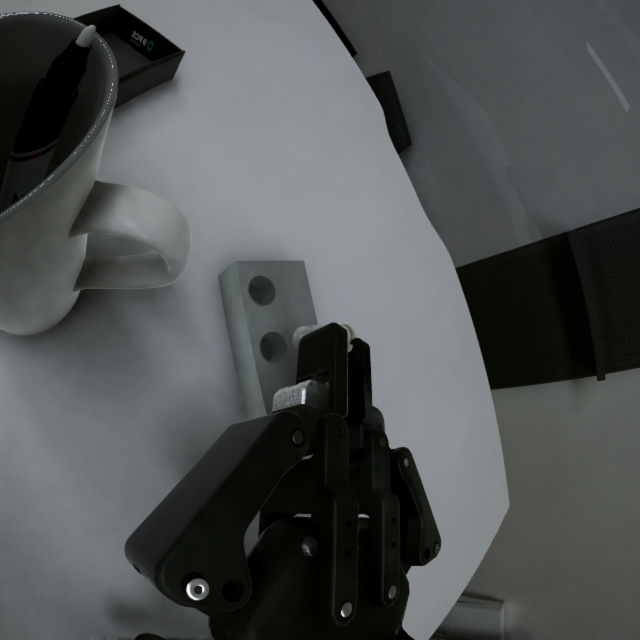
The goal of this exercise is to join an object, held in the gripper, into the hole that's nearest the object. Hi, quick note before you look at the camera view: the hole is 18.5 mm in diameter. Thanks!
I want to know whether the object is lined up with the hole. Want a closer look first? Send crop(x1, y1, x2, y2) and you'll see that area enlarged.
crop(210, 290, 340, 420)
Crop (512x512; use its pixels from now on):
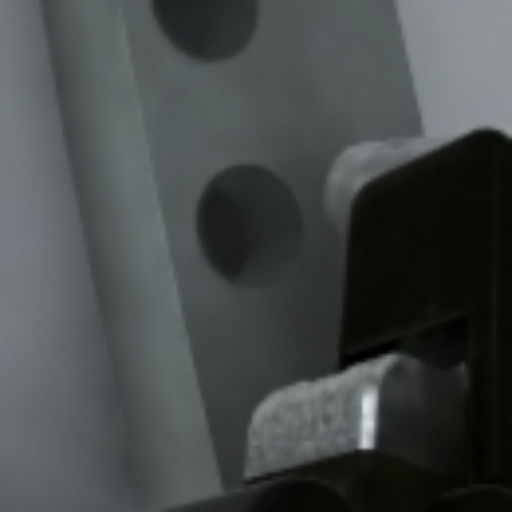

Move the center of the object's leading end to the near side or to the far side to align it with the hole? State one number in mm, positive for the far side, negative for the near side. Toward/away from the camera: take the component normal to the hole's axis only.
4.6

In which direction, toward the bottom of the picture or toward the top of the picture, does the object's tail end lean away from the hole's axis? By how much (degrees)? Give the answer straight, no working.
5° down
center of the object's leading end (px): (368, 201)
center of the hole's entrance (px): (251, 225)
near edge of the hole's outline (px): (197, 238)
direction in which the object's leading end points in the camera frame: [-0.68, 0.11, 0.73]
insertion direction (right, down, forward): [-0.62, 0.20, 0.76]
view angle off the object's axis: 40°
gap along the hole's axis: 35.8 mm
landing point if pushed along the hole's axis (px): (226, 236)
